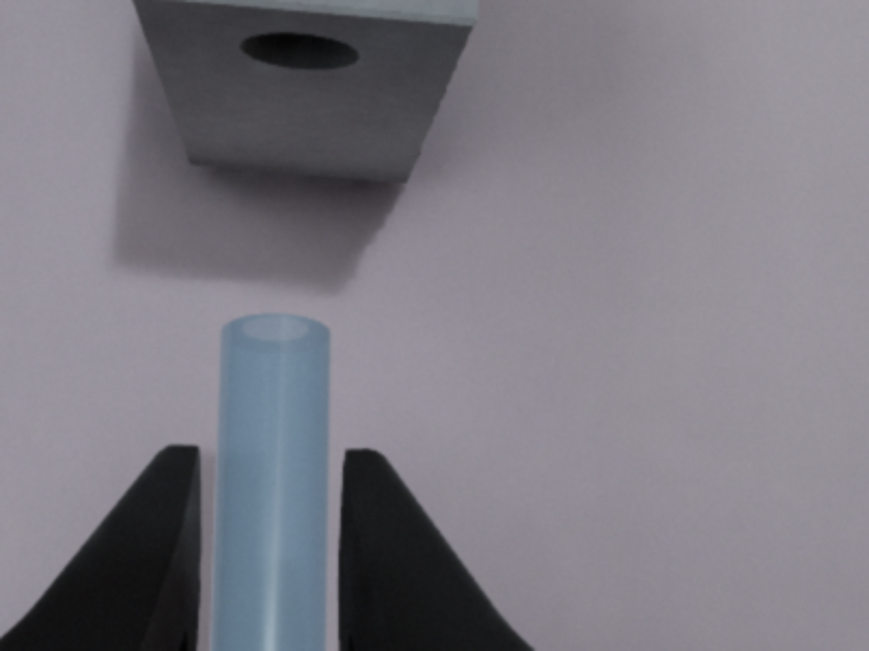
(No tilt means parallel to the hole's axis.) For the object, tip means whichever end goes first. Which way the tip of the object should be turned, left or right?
It should be turned to the right.
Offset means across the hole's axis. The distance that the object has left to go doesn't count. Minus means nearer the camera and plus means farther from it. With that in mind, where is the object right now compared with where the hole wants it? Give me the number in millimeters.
+7 mm
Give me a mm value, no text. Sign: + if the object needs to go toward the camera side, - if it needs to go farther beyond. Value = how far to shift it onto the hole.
7
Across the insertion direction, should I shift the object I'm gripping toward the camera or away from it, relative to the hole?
I should shift it toward the camera.
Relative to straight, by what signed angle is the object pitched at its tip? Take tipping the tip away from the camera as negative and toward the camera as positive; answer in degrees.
-16°
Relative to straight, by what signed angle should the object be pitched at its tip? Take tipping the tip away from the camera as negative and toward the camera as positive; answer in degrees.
+16°
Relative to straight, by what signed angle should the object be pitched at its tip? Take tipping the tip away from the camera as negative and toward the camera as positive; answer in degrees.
+16°
